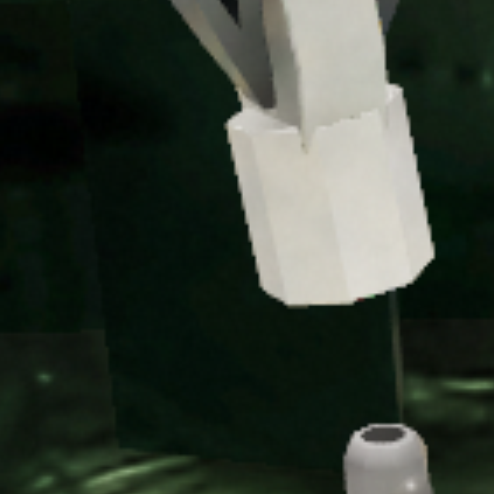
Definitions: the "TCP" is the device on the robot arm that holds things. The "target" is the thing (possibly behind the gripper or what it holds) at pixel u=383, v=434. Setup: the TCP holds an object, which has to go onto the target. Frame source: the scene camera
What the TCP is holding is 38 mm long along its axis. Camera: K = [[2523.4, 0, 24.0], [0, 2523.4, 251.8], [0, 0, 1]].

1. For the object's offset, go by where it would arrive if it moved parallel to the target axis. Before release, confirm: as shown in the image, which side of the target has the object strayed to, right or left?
Left

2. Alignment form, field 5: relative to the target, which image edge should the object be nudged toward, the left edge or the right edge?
Right edge

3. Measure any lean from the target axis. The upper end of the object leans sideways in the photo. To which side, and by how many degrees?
Left, 6°

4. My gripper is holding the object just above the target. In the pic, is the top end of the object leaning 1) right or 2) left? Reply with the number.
2
